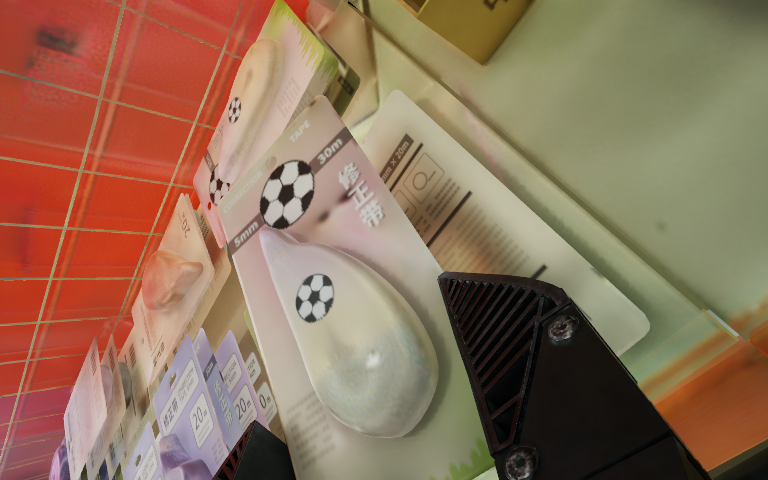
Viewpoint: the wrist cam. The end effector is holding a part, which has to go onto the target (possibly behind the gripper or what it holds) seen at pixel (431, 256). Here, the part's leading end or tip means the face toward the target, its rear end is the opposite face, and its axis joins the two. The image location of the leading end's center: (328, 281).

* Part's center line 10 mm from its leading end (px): (311, 275)
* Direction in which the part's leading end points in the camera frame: [0.52, 0.30, 0.80]
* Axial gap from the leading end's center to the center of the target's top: 55.1 mm
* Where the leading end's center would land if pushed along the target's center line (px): (417, 280)
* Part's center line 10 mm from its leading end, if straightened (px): (307, 281)
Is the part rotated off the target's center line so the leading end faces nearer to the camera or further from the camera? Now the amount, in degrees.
11° further
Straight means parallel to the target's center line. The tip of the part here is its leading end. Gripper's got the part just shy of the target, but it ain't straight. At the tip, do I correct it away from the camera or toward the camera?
Toward
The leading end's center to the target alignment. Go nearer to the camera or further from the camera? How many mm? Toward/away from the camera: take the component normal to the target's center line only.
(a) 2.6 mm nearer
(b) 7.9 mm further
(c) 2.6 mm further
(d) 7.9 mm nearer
d
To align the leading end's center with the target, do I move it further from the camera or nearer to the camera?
Nearer
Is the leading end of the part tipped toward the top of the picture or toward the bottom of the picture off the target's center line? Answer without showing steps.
Down
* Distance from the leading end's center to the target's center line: 14.2 mm
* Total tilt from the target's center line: 17°
